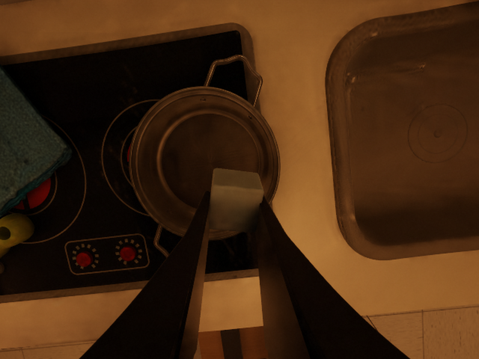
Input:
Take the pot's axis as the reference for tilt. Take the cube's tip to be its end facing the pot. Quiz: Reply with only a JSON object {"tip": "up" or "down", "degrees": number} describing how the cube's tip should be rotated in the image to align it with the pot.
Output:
{"tip": "down", "degrees": 16}

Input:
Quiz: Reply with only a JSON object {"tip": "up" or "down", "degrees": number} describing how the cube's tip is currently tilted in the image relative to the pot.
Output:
{"tip": "up", "degrees": 16}

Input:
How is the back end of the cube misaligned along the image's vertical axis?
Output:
Tilted down

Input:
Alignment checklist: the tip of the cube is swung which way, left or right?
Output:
left

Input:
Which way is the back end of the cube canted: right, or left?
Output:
It's canted right.

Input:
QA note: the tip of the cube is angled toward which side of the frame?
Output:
Left

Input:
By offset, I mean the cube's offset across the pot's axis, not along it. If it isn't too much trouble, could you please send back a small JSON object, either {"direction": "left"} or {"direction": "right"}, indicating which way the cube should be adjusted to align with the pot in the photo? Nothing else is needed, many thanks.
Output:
{"direction": "left"}

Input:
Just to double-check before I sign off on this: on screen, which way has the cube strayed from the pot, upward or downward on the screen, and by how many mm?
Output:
Downward, 9.7 mm

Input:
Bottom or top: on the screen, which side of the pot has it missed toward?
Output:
bottom

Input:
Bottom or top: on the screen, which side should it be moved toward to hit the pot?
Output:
top

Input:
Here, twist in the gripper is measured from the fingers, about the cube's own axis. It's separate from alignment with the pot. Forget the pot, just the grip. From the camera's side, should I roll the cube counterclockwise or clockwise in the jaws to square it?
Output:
counterclockwise

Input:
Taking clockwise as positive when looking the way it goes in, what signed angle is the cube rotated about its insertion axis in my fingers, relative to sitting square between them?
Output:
5°

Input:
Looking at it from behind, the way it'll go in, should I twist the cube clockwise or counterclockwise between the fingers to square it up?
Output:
counterclockwise
